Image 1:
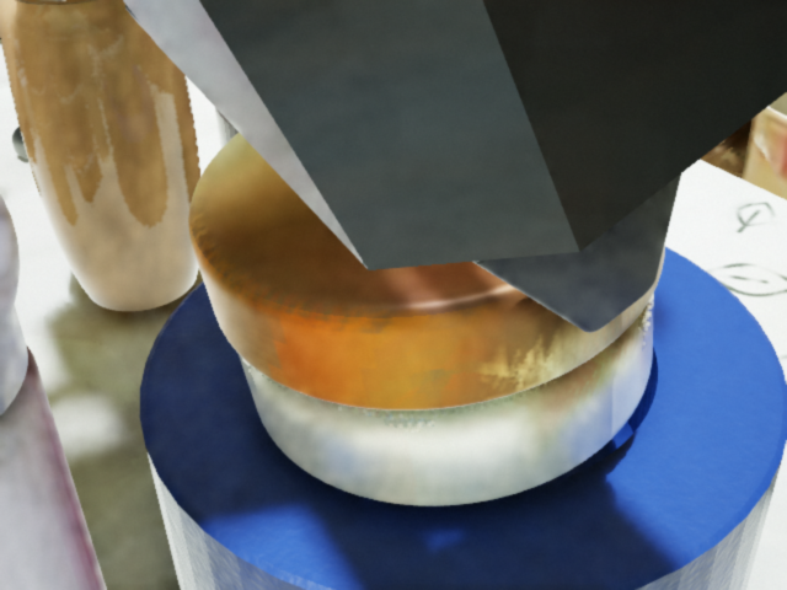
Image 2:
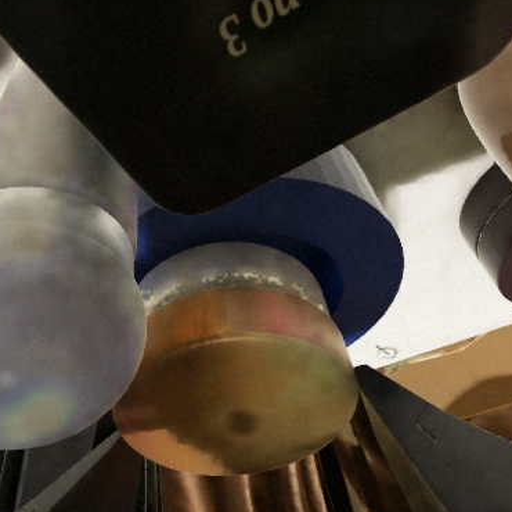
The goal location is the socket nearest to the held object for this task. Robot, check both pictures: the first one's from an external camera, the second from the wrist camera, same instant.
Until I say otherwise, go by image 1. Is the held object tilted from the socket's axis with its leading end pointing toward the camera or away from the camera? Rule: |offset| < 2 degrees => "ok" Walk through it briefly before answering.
If it were straight, the held object would be seen about 51° from end-on
It's seen about 48° from end-on
Its rear end leans 51 - 48 = 3° toward the camera, so its leading end points away from the camera
So: away
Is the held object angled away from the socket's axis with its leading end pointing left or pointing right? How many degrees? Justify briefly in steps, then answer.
Leading end at (448, 352)
10 mm back along its center line: (442, 308)
If it were straight, that would be at (448, 306)
The difference has a component of 6.5 px left
At about 5.99 px/mm, that's 6.5 / 5.99 = 1.1 mm
Its rear end leans asin(1.1 / 10) = 6° that way, so its leading end points right
So: right, 6 degrees
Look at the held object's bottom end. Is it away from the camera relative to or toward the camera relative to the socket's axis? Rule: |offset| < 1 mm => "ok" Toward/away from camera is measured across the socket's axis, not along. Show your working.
Image 1: leading end at (448, 352), socket at (457, 351)
Image 2: leading end at (226, 316), socket at (247, 304)
Let g be the gap along the axis, d the offset away from image 1's camera, and s the offset to the right in image 1
s ≈ -1.6 mm
In image 1 it looks -0.3 mm out along the axis: 0.78 g + 0.62 d = -0.3
In image 2 it looks -7.9 mm across the axis (right is positive): 0.94 d - 0.34 s = -7.9
Solving: g = 6.8 mm, d = -9.0 mm
So: toward
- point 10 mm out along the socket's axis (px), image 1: (458, 307)
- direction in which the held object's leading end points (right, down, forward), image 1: [0.14, 0.77, 0.62]
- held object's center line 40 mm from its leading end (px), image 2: (237, 420)
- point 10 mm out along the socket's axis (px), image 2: (251, 327)
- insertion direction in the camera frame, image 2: [-0.10, -0.68, 0.73]
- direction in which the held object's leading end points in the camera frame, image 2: [-0.05, -0.59, 0.81]
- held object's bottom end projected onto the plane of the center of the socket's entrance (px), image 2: (224, 300)
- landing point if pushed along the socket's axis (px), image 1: (448, 382)
